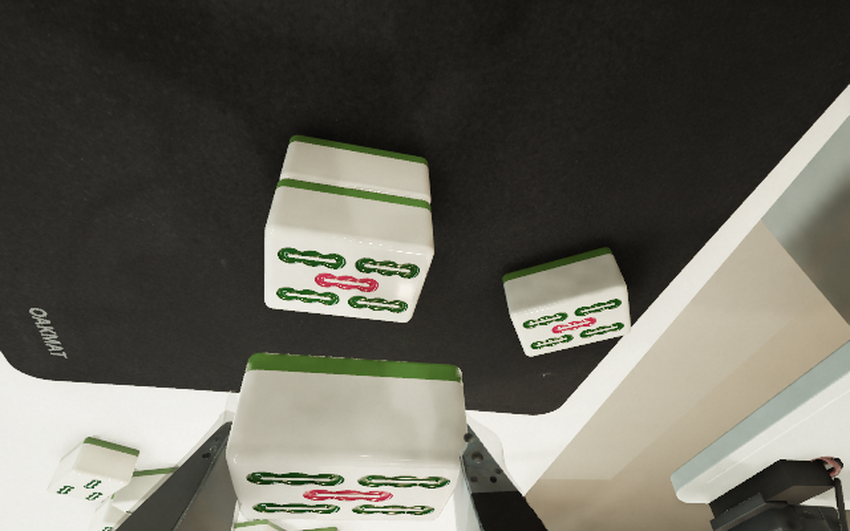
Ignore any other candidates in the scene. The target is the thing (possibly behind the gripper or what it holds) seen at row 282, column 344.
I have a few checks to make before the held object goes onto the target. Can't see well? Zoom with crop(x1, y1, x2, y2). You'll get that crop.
crop(190, 91, 630, 531)
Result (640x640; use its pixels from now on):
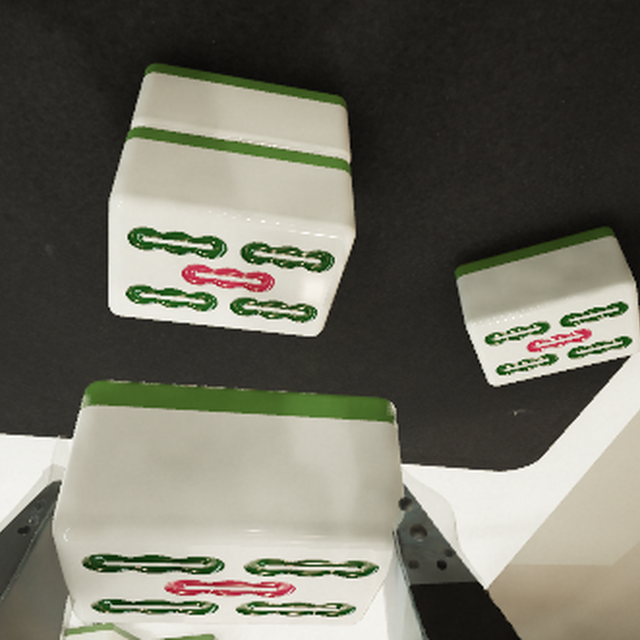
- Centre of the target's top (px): (225, 278)
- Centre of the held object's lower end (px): (238, 444)
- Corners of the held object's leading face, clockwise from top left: (84, 374), (398, 395), (355, 497), (99, 487)
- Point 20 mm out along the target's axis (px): (217, 365)
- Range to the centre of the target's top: 13.8 cm
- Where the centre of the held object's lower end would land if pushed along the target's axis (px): (248, 278)
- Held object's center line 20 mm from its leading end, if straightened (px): (229, 575)
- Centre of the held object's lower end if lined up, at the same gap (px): (210, 444)
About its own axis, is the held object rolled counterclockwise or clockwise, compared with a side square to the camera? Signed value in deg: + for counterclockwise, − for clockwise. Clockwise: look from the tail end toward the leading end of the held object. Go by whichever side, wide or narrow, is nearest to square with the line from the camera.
-2
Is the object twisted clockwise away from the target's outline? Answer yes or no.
No
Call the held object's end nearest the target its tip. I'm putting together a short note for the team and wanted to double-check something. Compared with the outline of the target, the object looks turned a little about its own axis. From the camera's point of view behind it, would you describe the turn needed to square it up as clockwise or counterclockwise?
Clockwise
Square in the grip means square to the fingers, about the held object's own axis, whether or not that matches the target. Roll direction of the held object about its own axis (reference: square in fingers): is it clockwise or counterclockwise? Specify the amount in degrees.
Clockwise, 8 deg
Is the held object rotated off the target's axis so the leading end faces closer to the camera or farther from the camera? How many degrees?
Farther, 1 deg
